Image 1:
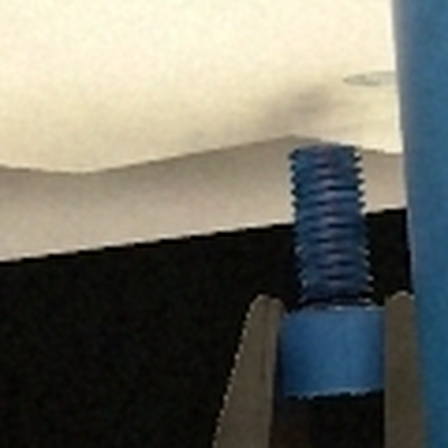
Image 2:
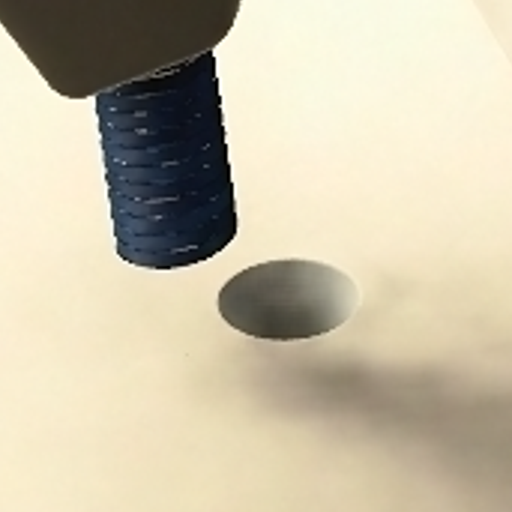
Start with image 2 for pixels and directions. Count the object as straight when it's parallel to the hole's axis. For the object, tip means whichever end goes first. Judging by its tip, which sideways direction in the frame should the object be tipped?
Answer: Left
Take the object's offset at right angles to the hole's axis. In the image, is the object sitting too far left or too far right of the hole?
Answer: Left
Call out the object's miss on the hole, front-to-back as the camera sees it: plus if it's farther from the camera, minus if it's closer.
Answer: -5.1 mm
